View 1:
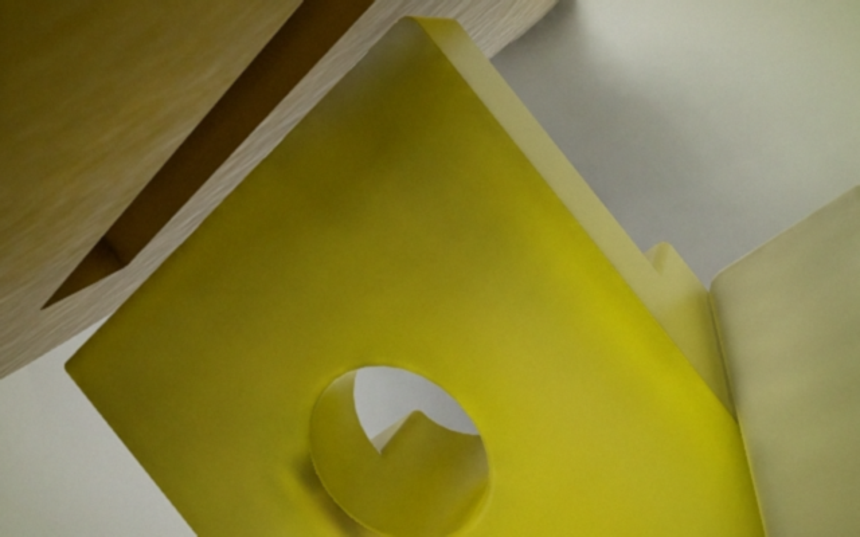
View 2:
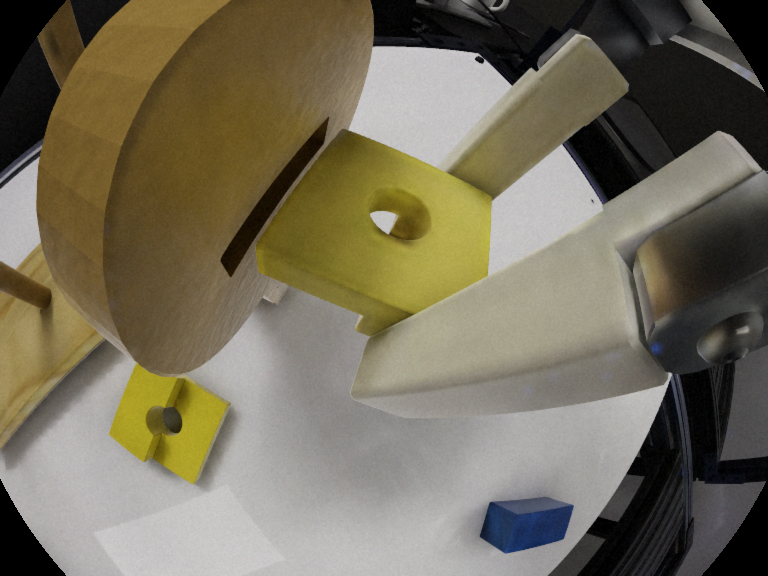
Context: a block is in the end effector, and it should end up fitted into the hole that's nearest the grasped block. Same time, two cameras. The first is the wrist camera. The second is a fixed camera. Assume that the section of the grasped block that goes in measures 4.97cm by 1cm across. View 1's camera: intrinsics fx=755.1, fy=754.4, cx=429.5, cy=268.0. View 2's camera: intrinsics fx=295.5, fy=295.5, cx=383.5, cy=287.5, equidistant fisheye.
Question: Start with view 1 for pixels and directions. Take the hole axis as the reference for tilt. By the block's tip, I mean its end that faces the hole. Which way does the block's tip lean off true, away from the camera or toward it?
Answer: Away
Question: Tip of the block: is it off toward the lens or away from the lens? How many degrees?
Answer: Away from the lens, 4°
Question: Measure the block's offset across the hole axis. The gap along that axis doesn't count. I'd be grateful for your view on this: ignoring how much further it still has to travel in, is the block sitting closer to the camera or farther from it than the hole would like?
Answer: closer
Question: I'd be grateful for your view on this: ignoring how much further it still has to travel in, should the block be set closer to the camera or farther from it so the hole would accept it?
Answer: farther
